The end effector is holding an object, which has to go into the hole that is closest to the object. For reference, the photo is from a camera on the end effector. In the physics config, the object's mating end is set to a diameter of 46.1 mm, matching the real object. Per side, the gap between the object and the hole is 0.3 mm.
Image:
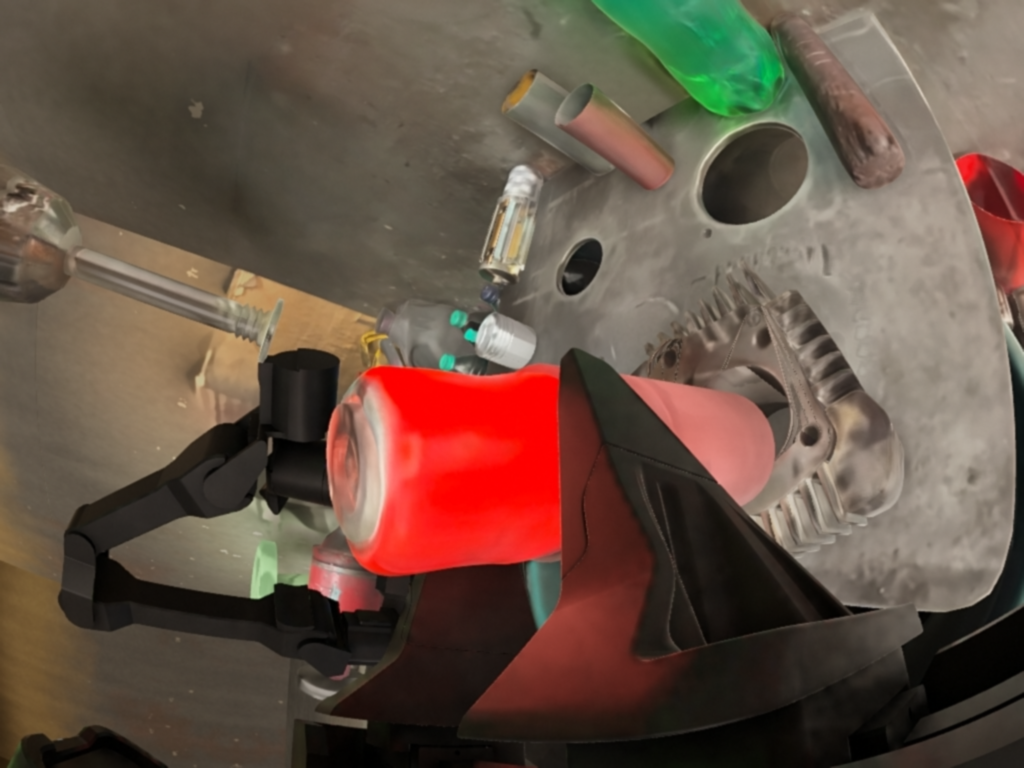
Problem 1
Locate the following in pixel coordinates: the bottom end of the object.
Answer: (720, 451)

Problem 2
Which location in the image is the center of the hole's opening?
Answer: (736, 421)

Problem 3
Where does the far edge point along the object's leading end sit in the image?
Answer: (675, 431)

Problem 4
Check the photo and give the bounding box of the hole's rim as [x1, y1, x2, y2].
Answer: [688, 365, 789, 480]

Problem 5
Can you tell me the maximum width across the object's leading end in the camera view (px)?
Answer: 117

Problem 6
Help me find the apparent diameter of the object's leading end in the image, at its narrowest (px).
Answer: 102

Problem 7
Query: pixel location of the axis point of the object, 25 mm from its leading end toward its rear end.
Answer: (689, 454)

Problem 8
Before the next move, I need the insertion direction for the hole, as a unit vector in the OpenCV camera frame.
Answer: [0.79, 0.28, 0.54]

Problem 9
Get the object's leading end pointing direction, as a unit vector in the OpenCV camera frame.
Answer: [0.80, 0.08, 0.60]

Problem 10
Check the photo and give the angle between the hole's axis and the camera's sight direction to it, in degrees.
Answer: 29.1

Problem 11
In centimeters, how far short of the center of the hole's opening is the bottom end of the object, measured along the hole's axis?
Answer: 0.80 cm

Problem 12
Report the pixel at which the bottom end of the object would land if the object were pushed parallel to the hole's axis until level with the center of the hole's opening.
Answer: (729, 454)

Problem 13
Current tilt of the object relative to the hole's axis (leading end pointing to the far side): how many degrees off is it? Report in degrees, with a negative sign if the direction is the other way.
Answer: 5.8

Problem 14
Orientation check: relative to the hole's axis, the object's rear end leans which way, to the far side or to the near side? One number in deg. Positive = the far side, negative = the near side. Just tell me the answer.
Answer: -5.8

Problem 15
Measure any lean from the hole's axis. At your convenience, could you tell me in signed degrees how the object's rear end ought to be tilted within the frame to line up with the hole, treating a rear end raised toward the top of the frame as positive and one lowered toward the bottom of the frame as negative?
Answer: +10.3°

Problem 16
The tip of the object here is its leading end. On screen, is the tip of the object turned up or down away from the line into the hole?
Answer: up

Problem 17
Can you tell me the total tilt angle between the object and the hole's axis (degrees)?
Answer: 11.8
